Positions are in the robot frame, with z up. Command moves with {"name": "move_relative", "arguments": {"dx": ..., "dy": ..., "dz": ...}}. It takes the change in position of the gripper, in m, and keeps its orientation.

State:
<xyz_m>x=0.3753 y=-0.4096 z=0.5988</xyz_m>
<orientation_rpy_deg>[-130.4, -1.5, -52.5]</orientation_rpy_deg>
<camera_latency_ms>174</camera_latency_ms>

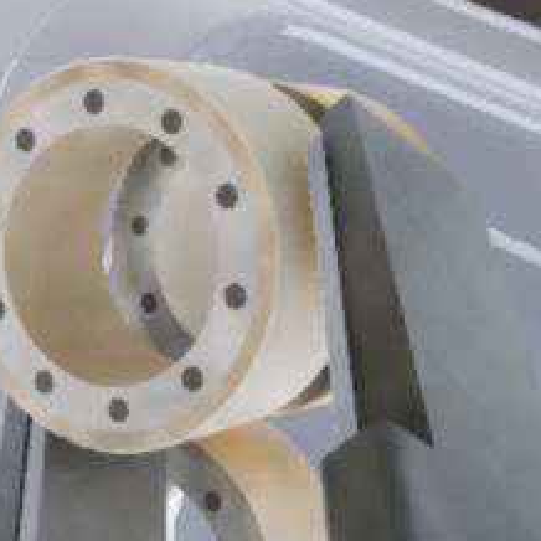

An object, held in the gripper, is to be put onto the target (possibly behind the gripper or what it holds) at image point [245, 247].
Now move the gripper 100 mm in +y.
{"name": "move_relative", "arguments": {"dx": 0.0000, "dy": 0.1000, "dz": 0.0000}}
